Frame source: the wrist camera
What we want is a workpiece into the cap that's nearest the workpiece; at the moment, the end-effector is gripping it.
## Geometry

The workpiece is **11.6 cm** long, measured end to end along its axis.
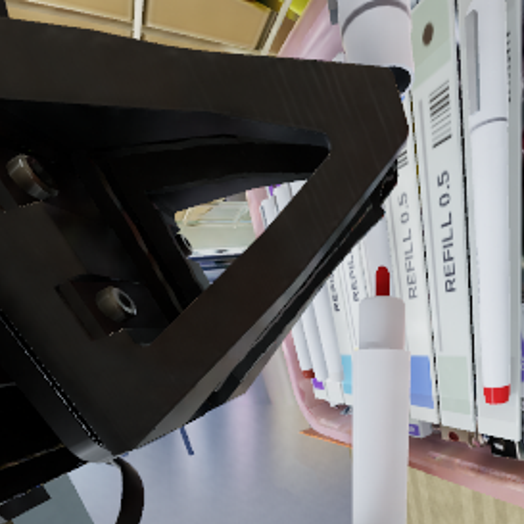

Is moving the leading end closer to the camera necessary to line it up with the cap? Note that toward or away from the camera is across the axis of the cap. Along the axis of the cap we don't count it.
no
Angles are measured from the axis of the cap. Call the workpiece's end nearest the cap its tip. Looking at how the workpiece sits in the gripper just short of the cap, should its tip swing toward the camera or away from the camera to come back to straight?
Its tip should swing 9° toward the camera.
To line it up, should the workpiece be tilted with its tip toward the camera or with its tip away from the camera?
Tilt it 9° with its tip toward the camera.
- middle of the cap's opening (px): [383, 86]
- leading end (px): [382, 265]
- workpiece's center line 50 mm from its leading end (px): [379, 488]
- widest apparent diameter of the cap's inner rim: 58 px
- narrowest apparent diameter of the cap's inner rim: 34 px
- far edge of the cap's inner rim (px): [384, 102]
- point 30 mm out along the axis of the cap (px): [404, 249]
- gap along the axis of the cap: 33.7 mm
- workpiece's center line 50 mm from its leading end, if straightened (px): [414, 476]
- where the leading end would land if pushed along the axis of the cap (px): [352, 64]
